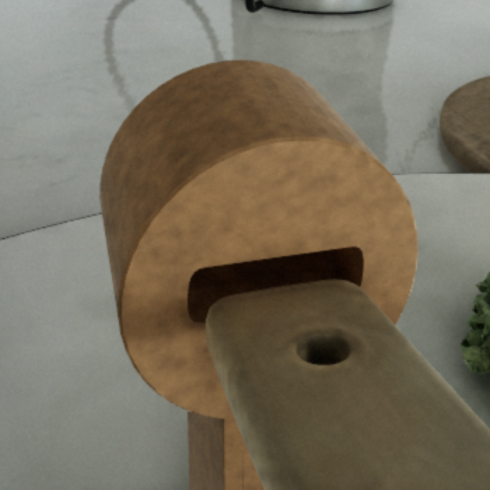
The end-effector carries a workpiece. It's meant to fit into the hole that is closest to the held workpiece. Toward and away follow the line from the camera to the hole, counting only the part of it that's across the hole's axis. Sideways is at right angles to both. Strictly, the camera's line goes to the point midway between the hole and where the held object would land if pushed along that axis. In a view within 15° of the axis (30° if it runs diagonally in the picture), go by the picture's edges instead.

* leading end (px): [277, 301]
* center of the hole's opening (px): [278, 283]
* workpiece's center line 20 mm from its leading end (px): [322, 371]
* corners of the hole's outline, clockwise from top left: [188, 269], [365, 244], [361, 296], [186, 325]
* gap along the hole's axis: 0.7 mm
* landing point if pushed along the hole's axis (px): [276, 299]
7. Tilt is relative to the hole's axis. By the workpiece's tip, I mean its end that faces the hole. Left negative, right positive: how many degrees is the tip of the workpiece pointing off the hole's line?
-5°
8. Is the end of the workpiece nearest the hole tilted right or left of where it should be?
left
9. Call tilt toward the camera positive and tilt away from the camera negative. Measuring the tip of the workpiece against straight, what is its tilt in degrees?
-8°
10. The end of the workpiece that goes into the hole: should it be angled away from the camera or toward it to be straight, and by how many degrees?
Toward the camera, 8°
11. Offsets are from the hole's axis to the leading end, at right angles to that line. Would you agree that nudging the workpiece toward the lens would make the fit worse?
No
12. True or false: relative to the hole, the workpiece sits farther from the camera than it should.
True
